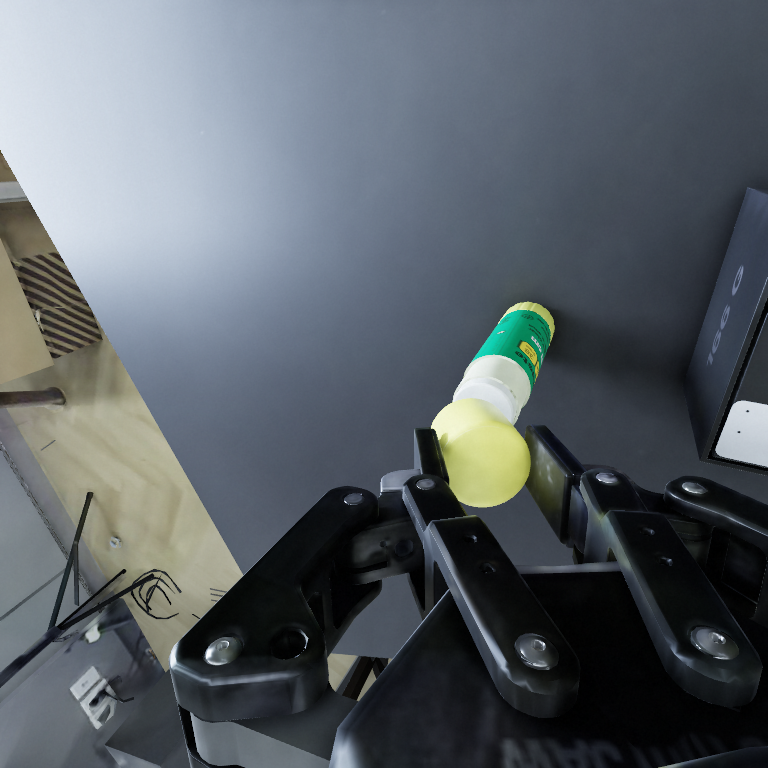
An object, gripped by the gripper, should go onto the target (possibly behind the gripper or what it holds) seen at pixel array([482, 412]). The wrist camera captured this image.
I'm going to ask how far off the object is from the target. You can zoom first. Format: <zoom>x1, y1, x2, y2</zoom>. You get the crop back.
<zoom>370, 330, 560, 520</zoom>
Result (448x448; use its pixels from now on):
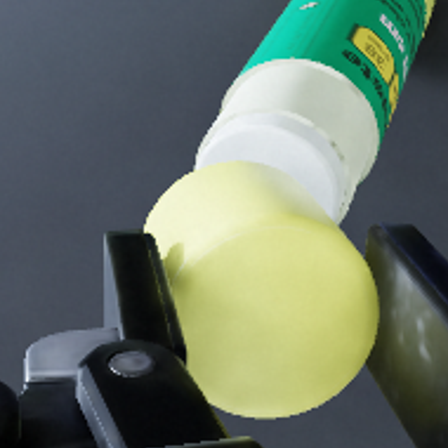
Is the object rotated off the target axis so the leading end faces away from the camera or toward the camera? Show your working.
Leading end at (234, 251)
20 mm back along its center line: (259, 297)
If it were straight, that would be at (199, 317)
The difference has a component of 37.5 px toward the camera
At about 5.49 px/mm, that's 37.5 / 5.49 = 6.8 mm
Its tail end leans asin(6.8 / 20) = 20° that way, so its leading end points away from the camera
=> Away
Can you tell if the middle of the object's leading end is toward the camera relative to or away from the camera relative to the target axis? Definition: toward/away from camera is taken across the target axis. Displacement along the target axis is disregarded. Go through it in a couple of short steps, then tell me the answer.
Leading end at (234, 251), target at (264, 193)
Gap along the axis ≈ 11.6 mm
Pushed straight on, it lands at (252, 218)
Its miss has a component of 27.5 px away from the camera
Scale that way ≈ 5.05 px/mm
Offset = 27.5 / 5.05 = 5.4 mm
=> Away
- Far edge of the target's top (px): (235, 248)
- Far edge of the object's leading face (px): (202, 335)
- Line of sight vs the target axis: 31°
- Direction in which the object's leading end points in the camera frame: [-0.01, -0.23, 0.97]
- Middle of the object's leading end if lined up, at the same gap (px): (246, 226)
